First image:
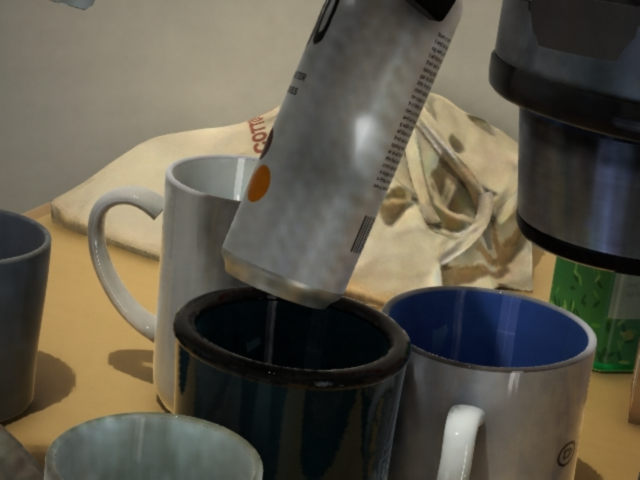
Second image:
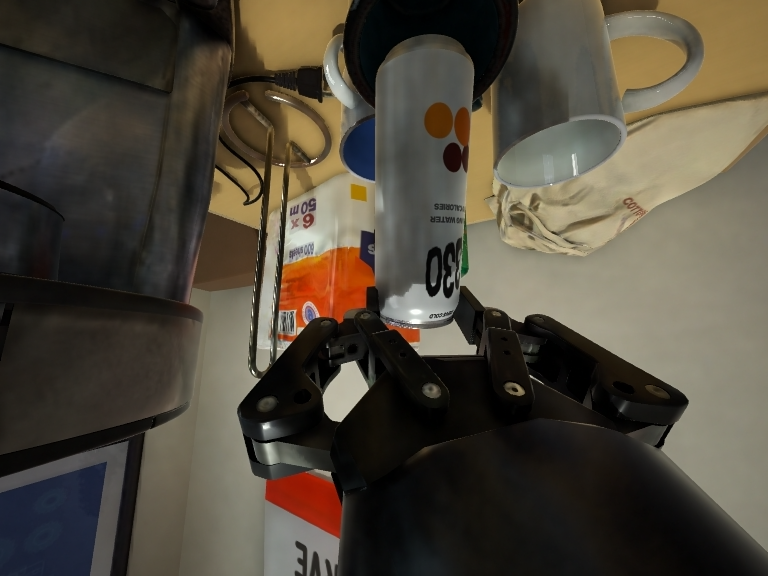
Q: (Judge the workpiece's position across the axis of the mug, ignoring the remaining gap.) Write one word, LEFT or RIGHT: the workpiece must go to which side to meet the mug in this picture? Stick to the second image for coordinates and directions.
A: RIGHT

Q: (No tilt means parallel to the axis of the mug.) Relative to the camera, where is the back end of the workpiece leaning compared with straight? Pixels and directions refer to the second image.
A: Away from the camera

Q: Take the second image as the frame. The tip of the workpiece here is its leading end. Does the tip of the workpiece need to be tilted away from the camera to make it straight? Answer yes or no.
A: yes

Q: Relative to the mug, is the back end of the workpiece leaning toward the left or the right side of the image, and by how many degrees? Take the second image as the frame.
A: Toward the left side, 2.8 degrees

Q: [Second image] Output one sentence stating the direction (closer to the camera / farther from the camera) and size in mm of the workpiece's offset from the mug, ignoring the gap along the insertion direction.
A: The workpiece is 15.2 mm closer to the camera.
